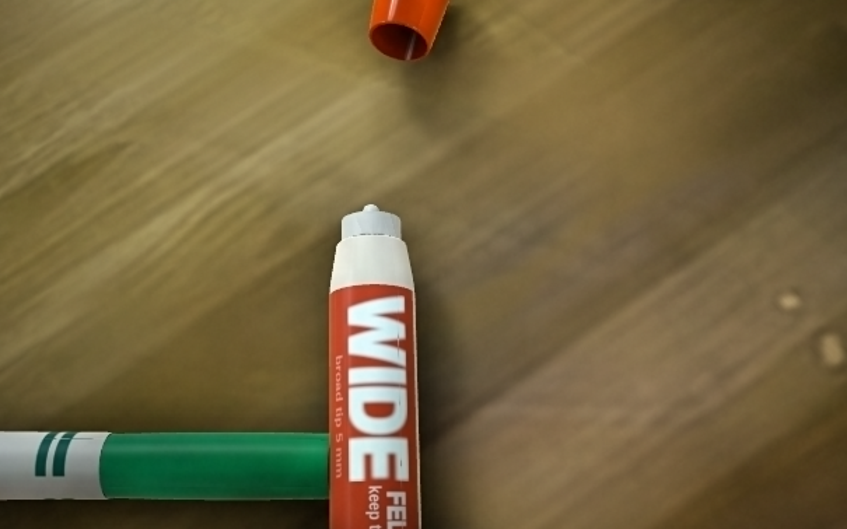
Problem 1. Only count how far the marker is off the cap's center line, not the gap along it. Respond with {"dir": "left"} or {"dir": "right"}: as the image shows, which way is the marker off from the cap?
{"dir": "right"}
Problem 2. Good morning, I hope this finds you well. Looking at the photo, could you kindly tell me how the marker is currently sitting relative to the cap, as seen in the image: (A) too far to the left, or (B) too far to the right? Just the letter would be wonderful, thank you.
B
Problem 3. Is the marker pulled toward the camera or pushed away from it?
pushed
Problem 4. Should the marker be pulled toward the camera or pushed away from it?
pulled
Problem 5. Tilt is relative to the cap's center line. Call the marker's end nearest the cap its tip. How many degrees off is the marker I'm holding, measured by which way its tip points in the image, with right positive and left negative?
-15.0°
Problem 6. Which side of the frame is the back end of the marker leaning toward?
Right
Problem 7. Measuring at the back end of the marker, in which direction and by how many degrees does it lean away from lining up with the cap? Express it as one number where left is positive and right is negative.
-15.0°
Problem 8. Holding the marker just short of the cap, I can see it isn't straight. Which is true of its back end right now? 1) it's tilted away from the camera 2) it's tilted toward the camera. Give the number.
1
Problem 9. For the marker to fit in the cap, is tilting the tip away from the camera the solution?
Yes
